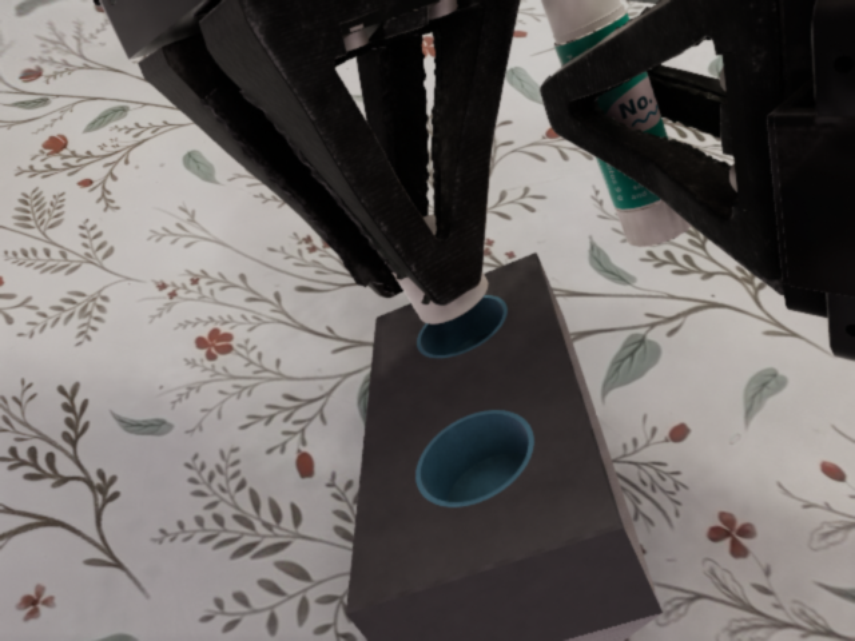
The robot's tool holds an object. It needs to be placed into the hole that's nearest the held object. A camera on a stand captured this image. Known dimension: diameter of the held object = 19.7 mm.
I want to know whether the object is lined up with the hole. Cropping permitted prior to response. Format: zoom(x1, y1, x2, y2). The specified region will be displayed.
zoom(370, 250, 530, 410)
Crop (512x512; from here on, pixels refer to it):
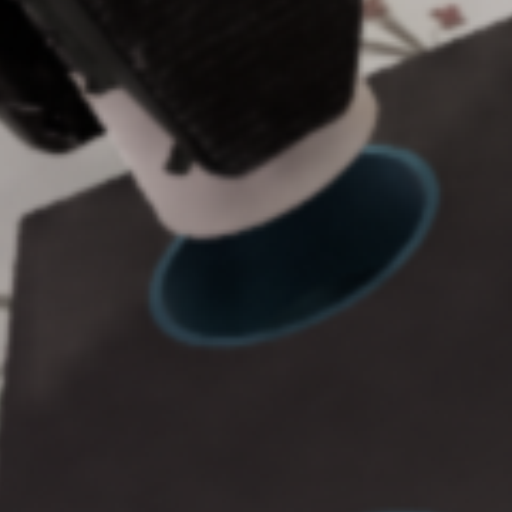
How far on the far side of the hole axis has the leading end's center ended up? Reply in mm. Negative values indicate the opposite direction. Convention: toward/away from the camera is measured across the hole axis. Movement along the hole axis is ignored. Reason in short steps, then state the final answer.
Leading end at x=267, y=159, hole at x=291, y=241
Gap along the axis ≈ 7.1 mm
Pushed straight in, it lands at x=302, y=227
Its miss has a component of 7.4 px farther from the camera
Scale that way ≈ 6.1 px/mm
Offset = 7.4 / 6.1 = 1.2 mm
Answer: 1.2
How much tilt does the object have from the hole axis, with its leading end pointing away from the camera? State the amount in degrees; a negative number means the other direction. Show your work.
Leading end at x=267, y=159
10 mm back along its center line: x=209, y=60
If it were straight, that would be at x=216, y=59
The difference has a component of 2.2 px farther from the camera
At about 5.41 px/mm, that's 2.2 / 5.41 = 0.4 mm
Its back end leans asin(0.4 / 10) = 2° that way, so its leading end points closer to the camera
Answer: -2
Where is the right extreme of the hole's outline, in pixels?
x=419, y=175
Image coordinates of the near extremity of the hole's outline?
x=325, y=309
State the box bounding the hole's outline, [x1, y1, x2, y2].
[161, 153, 424, 337]
